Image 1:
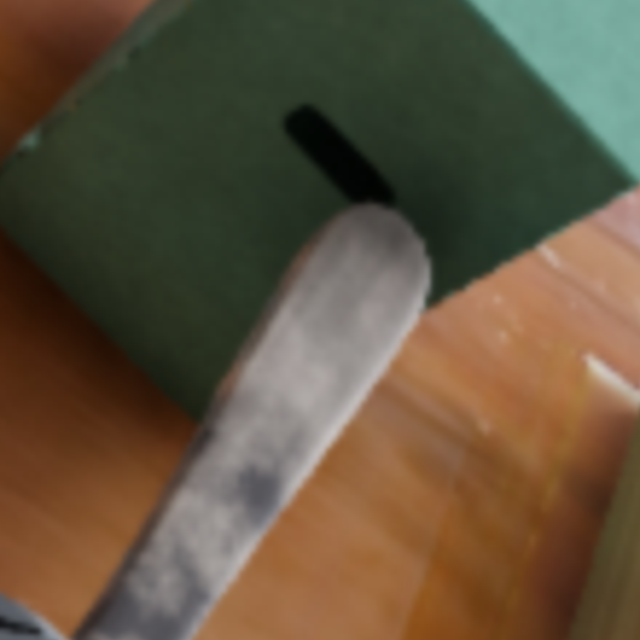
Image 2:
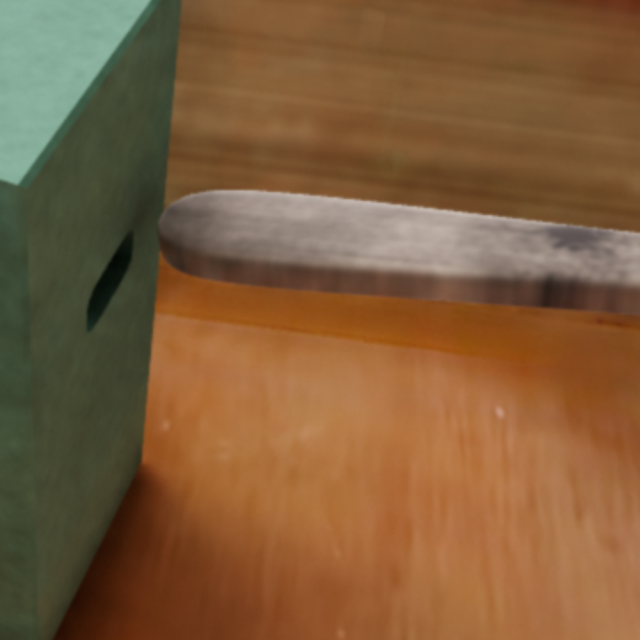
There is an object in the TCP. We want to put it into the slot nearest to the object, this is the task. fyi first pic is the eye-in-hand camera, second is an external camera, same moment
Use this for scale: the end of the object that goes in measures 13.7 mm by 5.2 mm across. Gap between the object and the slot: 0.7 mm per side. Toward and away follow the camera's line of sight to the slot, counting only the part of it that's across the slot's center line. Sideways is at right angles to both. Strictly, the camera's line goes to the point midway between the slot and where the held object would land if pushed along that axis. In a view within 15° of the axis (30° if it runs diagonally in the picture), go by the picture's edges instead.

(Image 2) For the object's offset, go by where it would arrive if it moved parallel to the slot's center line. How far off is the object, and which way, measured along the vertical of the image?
8 mm toward the top

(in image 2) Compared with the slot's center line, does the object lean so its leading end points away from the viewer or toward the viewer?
away

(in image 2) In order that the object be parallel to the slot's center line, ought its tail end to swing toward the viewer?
no

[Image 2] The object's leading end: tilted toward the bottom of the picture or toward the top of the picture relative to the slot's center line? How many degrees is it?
down, 10 degrees

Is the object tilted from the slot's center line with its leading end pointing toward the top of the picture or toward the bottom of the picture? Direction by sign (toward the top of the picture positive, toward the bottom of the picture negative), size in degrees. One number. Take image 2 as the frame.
-10

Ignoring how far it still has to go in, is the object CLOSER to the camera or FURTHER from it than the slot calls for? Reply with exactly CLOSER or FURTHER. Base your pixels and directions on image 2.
FURTHER

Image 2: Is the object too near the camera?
No
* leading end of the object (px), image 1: (394, 230)
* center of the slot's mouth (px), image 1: (340, 161)
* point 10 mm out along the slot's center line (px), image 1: (294, 217)
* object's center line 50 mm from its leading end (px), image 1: (219, 501)
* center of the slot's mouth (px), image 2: (110, 280)
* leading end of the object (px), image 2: (162, 228)
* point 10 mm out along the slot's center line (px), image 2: (189, 305)
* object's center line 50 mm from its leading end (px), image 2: (587, 269)
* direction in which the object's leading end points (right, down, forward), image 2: [-0.94, -0.18, 0.28]
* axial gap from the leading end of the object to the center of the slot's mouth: 3 mm
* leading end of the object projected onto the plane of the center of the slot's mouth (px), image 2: (137, 220)
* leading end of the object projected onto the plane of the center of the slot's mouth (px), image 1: (408, 211)
